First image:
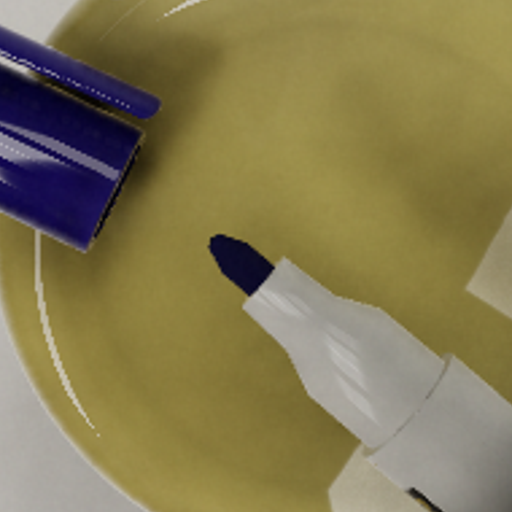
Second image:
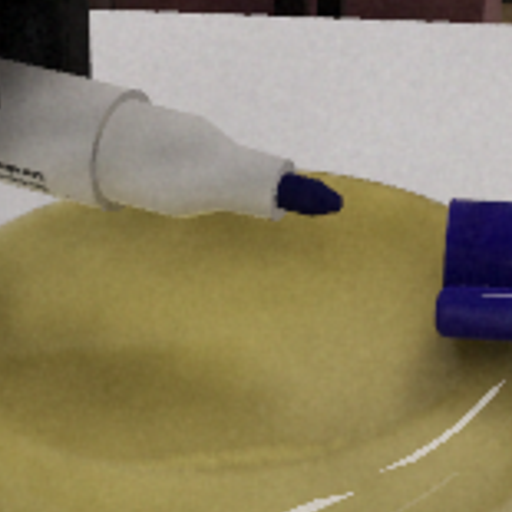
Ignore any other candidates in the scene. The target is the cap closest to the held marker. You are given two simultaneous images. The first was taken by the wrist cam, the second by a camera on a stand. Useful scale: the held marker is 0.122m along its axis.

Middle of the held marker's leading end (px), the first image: (210, 237)
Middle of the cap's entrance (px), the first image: (116, 192)
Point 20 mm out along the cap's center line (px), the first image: (273, 267)
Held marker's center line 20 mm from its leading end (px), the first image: (348, 354)
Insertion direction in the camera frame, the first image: [-0.90, -0.43, -0.05]
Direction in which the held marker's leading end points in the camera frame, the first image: [-0.76, -0.65, -0.06]
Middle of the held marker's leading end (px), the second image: (343, 205)
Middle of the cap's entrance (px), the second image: (446, 263)
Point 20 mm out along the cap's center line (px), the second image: (282, 254)
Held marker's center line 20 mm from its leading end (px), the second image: (187, 166)
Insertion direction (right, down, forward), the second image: [0.99, 0.06, -0.10]
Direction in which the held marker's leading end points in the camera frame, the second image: [0.93, 0.24, -0.26]
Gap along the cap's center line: 11.8 mm
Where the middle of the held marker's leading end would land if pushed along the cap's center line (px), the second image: (446, 210)
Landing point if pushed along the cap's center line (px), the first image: (113, 190)
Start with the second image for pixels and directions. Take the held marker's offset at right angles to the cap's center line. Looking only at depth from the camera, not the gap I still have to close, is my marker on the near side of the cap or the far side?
It's on the near side.
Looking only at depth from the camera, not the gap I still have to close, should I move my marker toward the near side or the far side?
Toward the far side.
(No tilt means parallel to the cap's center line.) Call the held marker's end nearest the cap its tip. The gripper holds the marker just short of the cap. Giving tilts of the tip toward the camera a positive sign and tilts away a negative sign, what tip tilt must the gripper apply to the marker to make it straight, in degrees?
-10°
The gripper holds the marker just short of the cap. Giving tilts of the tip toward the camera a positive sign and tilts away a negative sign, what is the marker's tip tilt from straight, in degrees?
+10°
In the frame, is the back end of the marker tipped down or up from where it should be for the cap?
up
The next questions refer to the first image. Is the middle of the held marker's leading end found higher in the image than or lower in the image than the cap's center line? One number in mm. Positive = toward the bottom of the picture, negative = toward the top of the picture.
0.0
